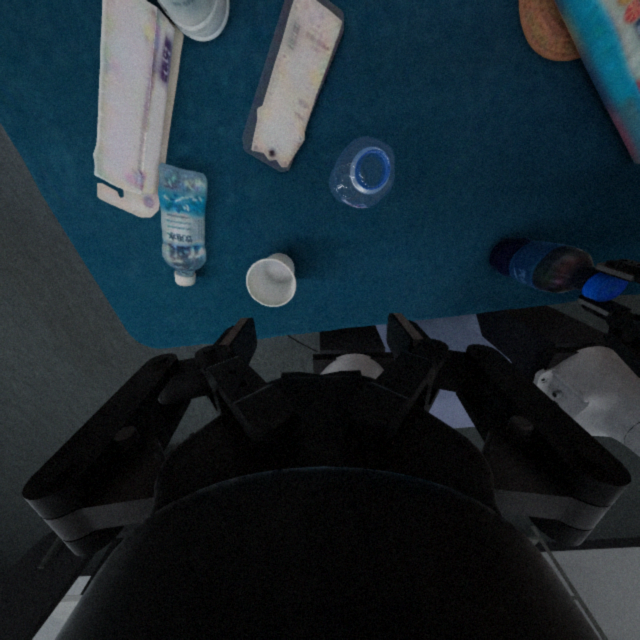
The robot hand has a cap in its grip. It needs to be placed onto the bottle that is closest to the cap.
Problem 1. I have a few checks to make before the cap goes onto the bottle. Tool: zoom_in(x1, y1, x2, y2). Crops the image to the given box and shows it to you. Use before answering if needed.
zoom_in(540, 220, 640, 320)
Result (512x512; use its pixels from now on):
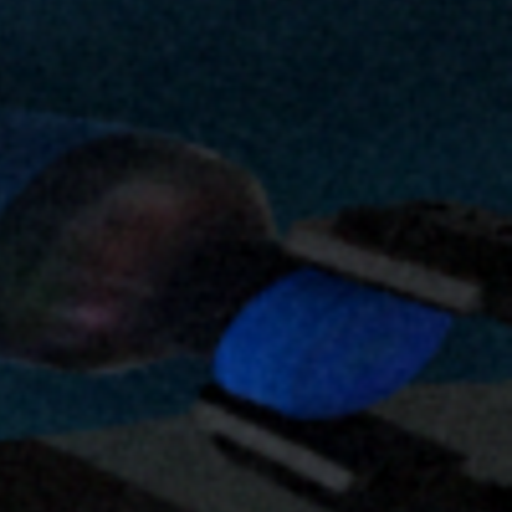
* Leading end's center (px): (300, 326)
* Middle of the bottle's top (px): (278, 313)
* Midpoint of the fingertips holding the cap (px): (306, 327)
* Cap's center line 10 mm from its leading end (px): (348, 345)
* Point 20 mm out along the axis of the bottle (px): (378, 344)
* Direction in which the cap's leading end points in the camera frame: [-0.03, -0.54, 0.84]
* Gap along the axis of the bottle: 3 mm
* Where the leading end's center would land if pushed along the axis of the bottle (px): (284, 321)
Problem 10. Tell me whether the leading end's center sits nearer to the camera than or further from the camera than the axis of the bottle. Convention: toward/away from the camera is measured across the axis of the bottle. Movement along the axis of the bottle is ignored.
Further
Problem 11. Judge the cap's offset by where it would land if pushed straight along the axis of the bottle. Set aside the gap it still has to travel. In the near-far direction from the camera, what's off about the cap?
It's too far from the camera.
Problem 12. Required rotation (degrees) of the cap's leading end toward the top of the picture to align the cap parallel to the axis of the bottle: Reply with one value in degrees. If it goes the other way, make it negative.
-4.1
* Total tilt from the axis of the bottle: 5.0°
